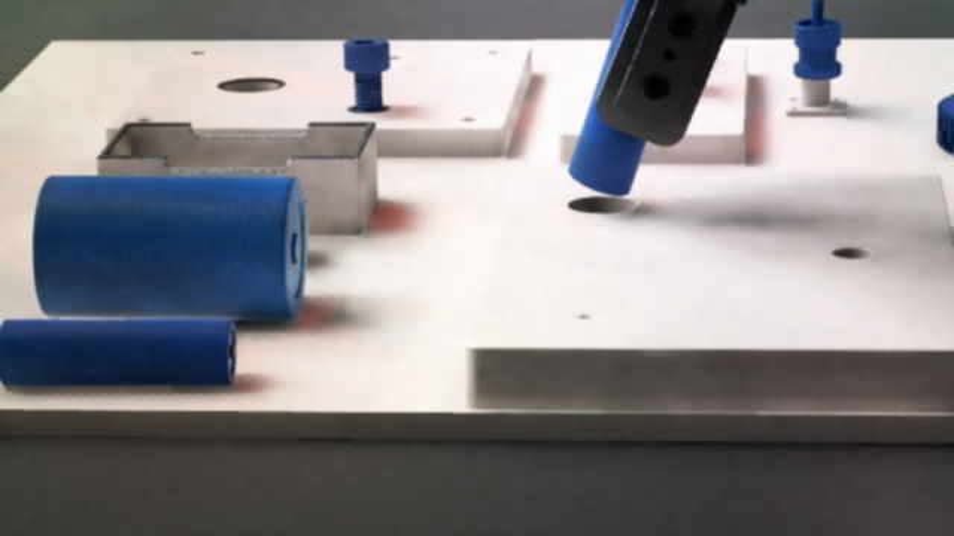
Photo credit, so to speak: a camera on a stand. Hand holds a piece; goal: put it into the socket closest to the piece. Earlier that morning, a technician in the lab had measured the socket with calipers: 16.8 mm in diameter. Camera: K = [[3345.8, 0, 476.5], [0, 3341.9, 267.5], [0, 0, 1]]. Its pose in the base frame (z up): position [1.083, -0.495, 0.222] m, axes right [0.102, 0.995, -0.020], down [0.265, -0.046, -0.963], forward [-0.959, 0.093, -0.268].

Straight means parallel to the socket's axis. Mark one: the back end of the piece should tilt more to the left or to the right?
left
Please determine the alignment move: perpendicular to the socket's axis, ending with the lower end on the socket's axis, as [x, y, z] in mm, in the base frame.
[-3.1, 1.7, 0.0]
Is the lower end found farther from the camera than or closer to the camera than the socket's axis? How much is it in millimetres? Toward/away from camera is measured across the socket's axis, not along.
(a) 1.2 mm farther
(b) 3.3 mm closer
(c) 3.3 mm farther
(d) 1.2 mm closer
b
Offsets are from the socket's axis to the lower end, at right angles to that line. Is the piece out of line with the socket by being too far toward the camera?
Yes
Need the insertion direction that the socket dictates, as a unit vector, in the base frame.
[0.00, 0.00, -1.00]
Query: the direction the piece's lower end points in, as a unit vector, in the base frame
[-0.09, -0.31, -0.95]
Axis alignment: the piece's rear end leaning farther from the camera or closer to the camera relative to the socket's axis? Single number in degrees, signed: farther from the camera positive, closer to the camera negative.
-2.8
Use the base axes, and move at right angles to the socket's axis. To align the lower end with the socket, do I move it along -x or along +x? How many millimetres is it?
-x, 3.1 mm
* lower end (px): (597, 183)
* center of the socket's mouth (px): (603, 204)
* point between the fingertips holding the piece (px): (647, 90)
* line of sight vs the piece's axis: 74.0°
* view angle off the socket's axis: 75.5°
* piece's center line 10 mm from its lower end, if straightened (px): (597, 143)
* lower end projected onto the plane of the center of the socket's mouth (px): (598, 207)
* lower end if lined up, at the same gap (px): (603, 180)
